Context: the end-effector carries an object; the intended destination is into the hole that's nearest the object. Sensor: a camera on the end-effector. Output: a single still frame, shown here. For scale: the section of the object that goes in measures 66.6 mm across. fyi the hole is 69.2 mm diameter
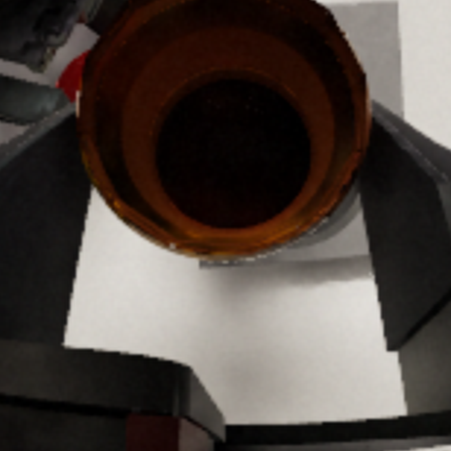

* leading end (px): (233, 156)
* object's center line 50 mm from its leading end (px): (230, 145)
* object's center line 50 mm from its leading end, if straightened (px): (231, 183)
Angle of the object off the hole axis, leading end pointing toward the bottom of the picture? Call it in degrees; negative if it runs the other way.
+15
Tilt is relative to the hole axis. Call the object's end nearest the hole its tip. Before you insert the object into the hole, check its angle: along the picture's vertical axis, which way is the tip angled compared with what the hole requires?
Down
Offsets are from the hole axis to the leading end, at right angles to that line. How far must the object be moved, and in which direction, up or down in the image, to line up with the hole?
10.0 mm down
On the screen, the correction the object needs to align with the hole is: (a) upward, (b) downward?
(b) downward
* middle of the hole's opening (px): (291, 169)
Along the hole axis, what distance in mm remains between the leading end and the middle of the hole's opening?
Unclear from nearly end-on: roughly 11 to 40 mm. A side view would help.
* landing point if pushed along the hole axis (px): (234, 148)
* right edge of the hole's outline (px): (364, 168)
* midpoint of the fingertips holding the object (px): (224, 90)
